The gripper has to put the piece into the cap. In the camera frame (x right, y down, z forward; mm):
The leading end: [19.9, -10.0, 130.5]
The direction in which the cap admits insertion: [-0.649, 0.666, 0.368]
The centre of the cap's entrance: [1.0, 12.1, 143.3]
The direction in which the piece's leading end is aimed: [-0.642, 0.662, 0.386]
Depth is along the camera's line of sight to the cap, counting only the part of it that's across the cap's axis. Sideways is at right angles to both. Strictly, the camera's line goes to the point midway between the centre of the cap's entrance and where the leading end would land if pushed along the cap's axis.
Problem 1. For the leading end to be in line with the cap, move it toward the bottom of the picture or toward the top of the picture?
Down
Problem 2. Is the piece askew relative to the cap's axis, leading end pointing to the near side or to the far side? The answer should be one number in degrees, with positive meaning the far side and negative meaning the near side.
1.1
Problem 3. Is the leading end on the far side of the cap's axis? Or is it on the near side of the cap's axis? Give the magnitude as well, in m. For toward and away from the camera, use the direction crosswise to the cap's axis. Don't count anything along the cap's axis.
Near side, 0.001 m
